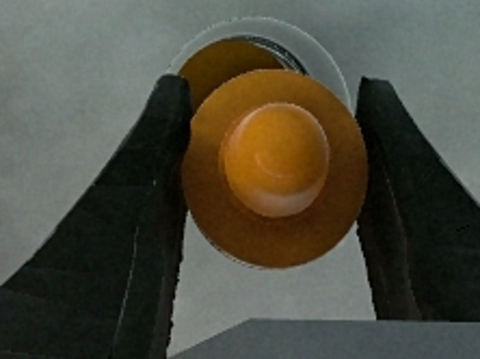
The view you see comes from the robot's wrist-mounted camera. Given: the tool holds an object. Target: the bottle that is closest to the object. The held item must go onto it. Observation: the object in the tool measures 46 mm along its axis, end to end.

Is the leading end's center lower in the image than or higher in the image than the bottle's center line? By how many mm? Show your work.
Leading end at (270, 171), bottle at (231, 105)
Gap along the axis ≈ 8.1 mm
Pushed straight on, it lands at (271, 170)
Its miss has a component of 64.7 px toward the bottom of the picture
Scale that way ≈ 5.44 px/mm
Offset = 64.7 / 5.44 = 11.9 mm
So: 11.9 mm lower
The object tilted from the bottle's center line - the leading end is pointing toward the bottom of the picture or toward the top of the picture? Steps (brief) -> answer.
Leading end at (270, 171)
30 mm back along its center line: (279, 158)
If it were straight, that would be at (262, 180)
The difference has a component of 21.5 px toward the top of the picture
At about 7.39 px/mm, that's 21.5 / 7.39 = 2.9 mm
Its tail end leans asin(2.9 / 30) = 6° that way, so its leading end points toward the bottom of the picture
So: down
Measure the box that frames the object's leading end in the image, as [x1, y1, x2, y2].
[182, 82, 357, 270]
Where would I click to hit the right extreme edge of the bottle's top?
(297, 105)
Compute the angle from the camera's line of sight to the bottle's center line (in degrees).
5
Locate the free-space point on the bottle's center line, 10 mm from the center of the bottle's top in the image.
(227, 103)
